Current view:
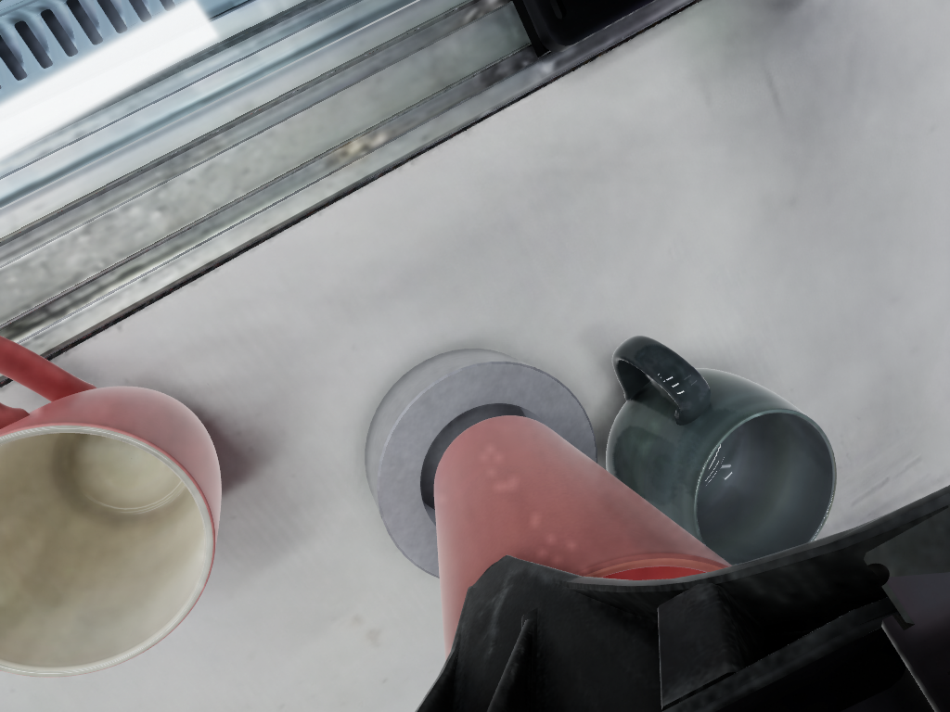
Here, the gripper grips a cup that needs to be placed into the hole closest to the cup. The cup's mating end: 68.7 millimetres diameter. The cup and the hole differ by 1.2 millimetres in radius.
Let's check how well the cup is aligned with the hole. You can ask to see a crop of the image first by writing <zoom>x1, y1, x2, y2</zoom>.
<zoom>310, 290, 660, 640</zoom>
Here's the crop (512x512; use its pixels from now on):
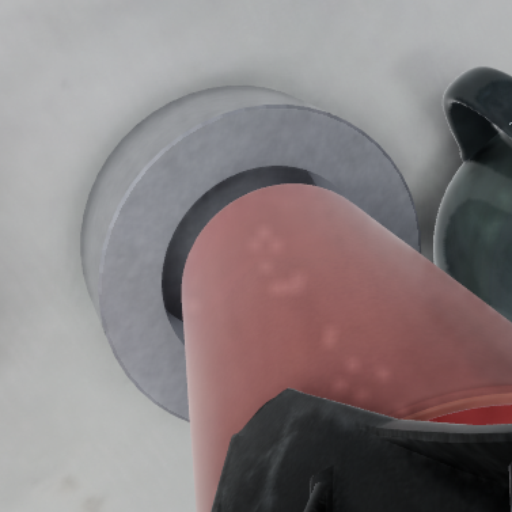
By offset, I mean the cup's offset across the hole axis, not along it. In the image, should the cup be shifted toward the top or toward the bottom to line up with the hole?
Toward the bottom
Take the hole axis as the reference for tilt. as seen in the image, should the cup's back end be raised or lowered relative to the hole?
it should be raised.
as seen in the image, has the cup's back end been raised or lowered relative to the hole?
it's been lowered.
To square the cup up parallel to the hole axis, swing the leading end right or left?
Left
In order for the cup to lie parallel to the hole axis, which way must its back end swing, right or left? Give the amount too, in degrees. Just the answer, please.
6 deg right
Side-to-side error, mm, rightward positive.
-5 mm
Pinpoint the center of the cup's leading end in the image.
(282, 277)
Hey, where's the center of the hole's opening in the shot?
(268, 272)
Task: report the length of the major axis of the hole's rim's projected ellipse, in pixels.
220
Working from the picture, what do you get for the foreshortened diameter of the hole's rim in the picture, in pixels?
195
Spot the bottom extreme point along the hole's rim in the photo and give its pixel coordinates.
(268, 375)
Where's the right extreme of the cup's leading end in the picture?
(379, 271)
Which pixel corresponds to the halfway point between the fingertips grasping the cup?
(322, 397)
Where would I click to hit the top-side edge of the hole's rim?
(269, 166)
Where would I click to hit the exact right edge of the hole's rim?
(369, 261)
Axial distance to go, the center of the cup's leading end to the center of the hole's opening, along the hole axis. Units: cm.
2.5 cm
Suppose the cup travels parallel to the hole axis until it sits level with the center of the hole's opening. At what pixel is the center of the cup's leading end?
(255, 250)
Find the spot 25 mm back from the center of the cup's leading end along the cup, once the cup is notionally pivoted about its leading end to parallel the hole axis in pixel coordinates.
(313, 309)
